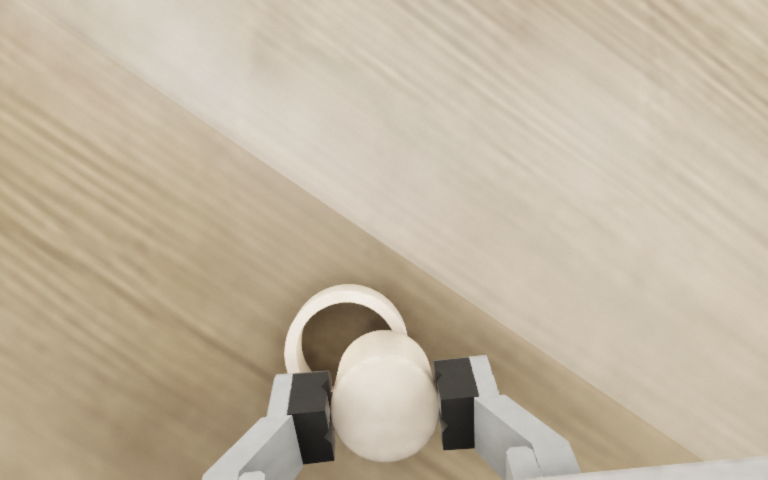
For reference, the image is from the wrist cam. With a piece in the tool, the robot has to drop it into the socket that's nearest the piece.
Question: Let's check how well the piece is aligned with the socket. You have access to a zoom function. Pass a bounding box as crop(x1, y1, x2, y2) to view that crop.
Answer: crop(210, 220, 470, 480)
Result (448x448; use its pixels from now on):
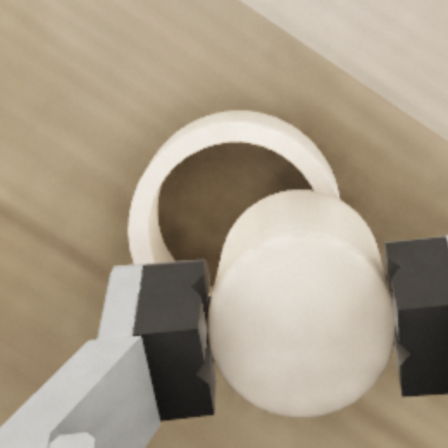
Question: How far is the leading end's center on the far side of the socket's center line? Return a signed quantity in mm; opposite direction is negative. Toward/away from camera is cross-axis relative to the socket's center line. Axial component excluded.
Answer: 5.1
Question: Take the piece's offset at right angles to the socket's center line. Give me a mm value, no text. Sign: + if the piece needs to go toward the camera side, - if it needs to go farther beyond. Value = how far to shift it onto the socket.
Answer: 5.1
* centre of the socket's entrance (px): x=235, y=230
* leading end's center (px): x=300, y=266
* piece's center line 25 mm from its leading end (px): x=301, y=318
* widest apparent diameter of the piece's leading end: 159 px
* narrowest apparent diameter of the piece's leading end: 154 px
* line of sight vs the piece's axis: 19°
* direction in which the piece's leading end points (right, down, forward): [-0.01, -0.08, 1.00]
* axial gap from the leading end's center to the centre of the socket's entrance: 3.0 mm
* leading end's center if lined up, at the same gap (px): x=234, y=234
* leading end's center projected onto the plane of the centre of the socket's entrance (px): x=300, y=261
